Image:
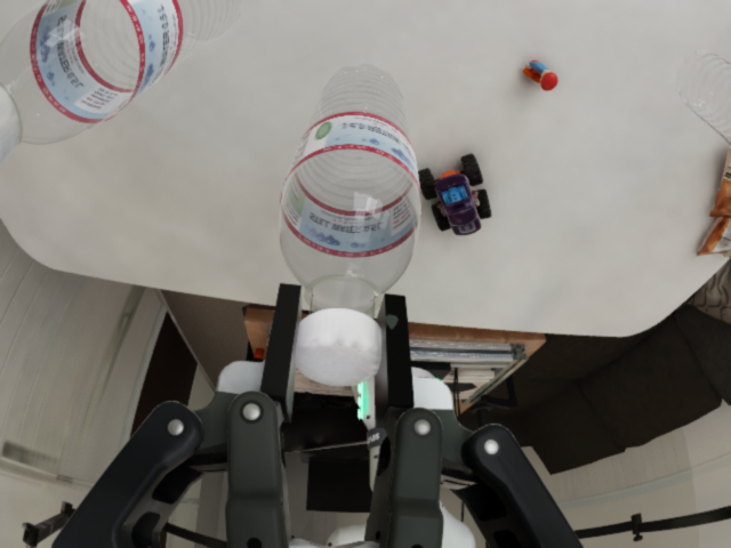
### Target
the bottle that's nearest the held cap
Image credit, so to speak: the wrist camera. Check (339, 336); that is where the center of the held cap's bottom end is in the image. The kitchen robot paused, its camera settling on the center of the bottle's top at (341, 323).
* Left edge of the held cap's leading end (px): (296, 333)
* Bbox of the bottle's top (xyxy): [308, 305, 374, 338]
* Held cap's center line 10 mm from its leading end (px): (338, 361)
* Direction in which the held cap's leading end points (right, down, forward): [-0.01, -0.67, 0.75]
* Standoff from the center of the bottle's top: 6 mm
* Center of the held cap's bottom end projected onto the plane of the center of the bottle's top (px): (340, 321)
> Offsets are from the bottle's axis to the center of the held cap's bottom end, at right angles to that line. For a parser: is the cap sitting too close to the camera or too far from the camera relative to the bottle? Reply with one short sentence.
It is too close to the camera.
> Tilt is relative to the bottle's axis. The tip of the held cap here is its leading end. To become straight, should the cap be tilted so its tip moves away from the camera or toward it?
It should be tilted so its tip moves toward the camera.
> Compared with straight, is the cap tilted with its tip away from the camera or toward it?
It's tilted with its tip away from the camera.
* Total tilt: 10°
